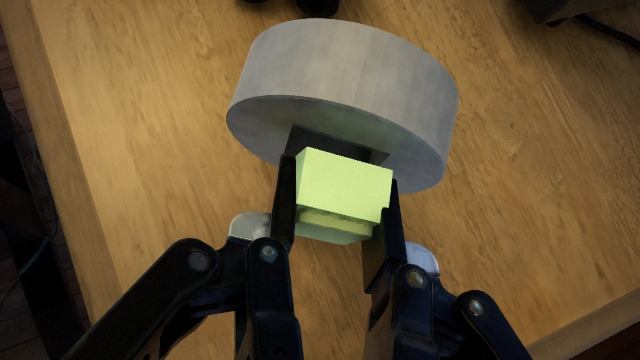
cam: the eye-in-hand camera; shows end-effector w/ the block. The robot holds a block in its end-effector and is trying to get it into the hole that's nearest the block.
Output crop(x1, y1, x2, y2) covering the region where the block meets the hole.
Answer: crop(220, 30, 470, 280)
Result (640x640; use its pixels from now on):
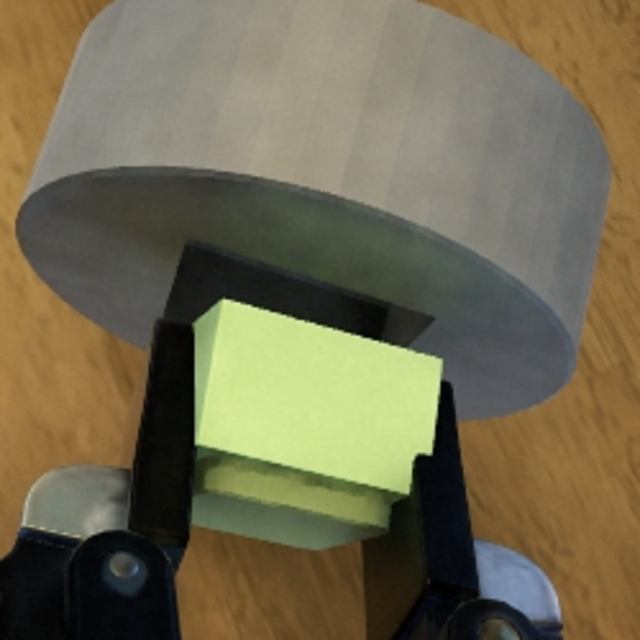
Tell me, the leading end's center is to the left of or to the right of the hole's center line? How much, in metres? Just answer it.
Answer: right, 0.0020 m
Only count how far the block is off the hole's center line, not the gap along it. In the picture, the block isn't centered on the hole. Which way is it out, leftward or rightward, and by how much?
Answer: Rightward, 2.0 mm
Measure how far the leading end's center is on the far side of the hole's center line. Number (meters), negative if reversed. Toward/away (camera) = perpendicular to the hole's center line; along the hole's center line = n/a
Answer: -0.0138
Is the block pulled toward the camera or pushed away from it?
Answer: pulled
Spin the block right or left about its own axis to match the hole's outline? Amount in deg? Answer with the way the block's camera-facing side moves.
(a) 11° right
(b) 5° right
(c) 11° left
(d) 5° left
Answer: c
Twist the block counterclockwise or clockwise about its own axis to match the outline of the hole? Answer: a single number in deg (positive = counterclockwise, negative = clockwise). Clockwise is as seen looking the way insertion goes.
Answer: 11
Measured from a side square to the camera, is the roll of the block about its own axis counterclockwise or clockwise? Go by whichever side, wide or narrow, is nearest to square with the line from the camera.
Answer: clockwise
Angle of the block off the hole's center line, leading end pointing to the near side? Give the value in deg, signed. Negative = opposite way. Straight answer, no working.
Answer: 1
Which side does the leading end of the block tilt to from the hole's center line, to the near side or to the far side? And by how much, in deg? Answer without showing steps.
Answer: near side, 1°
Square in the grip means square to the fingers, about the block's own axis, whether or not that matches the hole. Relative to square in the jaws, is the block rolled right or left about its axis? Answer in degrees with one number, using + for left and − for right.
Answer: -8
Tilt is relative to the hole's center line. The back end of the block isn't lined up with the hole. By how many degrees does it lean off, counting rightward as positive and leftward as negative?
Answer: +6°
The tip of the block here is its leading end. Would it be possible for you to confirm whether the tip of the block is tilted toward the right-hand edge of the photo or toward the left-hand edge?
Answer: It is tilted toward the left-hand edge.
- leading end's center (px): (290, 357)
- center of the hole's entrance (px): (287, 318)
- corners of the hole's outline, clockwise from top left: (187, 237), (437, 317), (369, 385), (160, 319)
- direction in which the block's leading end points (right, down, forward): [0.15, -0.95, 0.28]
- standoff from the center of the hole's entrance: 0.0108 m
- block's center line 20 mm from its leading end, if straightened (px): (254, 491)
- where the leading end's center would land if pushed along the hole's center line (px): (309, 289)
